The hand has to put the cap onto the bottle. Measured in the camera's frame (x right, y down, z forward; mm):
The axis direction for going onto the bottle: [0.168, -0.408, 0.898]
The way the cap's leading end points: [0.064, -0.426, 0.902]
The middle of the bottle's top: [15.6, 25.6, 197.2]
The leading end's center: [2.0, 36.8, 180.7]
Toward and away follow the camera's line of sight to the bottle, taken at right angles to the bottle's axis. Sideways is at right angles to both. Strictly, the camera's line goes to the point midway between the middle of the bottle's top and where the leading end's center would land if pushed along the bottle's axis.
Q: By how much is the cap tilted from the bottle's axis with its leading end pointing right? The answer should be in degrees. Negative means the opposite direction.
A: -6
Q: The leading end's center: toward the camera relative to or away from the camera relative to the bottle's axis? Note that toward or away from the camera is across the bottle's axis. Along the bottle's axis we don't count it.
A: Away
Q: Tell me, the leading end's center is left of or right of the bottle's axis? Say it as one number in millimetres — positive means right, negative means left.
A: -9.5
